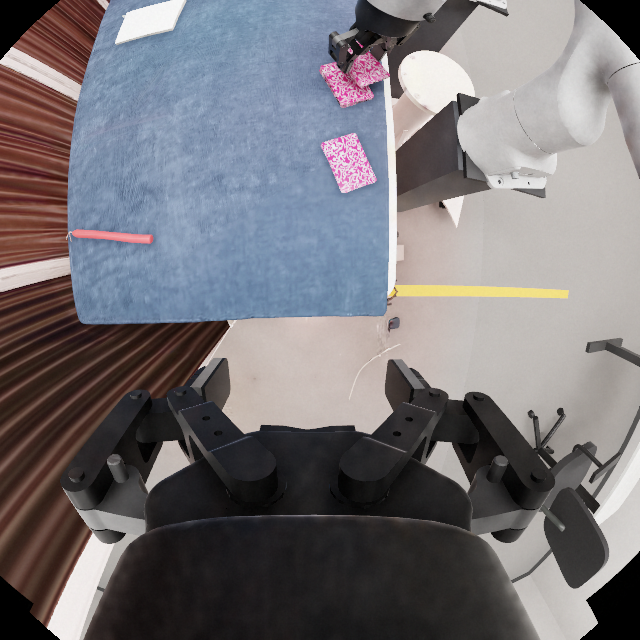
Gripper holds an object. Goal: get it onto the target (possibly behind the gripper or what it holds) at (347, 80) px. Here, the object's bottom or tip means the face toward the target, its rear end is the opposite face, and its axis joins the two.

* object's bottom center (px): [359, 63]
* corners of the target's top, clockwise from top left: [319, 65], [352, 58], [374, 97], [341, 105]
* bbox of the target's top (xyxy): [319, 58, 374, 105]
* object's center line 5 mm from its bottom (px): [359, 61]
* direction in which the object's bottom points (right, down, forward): [-0.10, -0.23, 0.97]
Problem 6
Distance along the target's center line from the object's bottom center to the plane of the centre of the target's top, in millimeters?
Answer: Unclear at this size: roughly 13 to 65 mm. A closer look would settle it.
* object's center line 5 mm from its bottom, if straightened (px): [359, 62]
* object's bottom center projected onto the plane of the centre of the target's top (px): [356, 71]
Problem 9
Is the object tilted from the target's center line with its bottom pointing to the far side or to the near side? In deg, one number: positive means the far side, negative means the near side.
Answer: -2
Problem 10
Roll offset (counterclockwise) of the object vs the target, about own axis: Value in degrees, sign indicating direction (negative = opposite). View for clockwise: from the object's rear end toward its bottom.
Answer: 11
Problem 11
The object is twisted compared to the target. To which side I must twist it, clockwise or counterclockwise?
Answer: Clockwise
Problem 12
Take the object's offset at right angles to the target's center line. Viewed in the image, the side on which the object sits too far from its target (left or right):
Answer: Right
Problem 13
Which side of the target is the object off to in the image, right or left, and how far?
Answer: Right, 10.3 mm
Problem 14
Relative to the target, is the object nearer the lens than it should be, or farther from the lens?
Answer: Farther
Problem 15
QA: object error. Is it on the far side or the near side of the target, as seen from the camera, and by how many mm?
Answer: Far side, 25.6 mm
